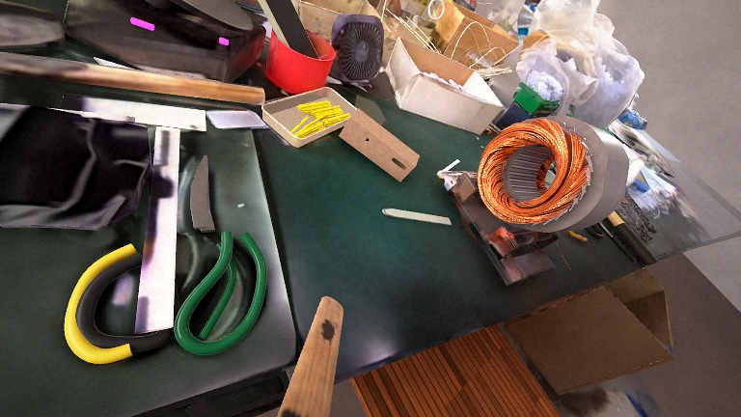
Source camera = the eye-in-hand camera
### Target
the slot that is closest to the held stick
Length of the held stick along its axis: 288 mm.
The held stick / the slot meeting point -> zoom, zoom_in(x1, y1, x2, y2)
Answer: zoom_in(190, 47, 560, 417)
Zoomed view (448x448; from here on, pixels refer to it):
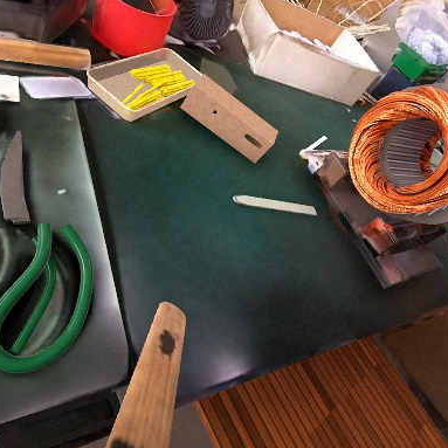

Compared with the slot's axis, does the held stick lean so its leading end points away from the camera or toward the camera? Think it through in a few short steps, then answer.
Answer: If it were straight, the held stick would be seen about 63° from end-on
It's seen about 35° from end-on
Its rear end leans 63 - 35 = 28° toward the camera, so its leading end points away from the camera
Answer: away
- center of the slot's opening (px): (253, 141)
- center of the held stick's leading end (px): (174, 306)
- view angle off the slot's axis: 33 degrees
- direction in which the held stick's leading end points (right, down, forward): [0.03, -0.28, 0.96]

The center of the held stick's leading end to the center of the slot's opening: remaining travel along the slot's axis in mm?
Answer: Can't tell exactly at this size: roughly 211 to 255 mm. A closer look would settle it.
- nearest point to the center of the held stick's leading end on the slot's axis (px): (176, 308)
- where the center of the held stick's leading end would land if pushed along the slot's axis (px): (252, 139)
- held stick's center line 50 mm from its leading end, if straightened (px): (142, 375)
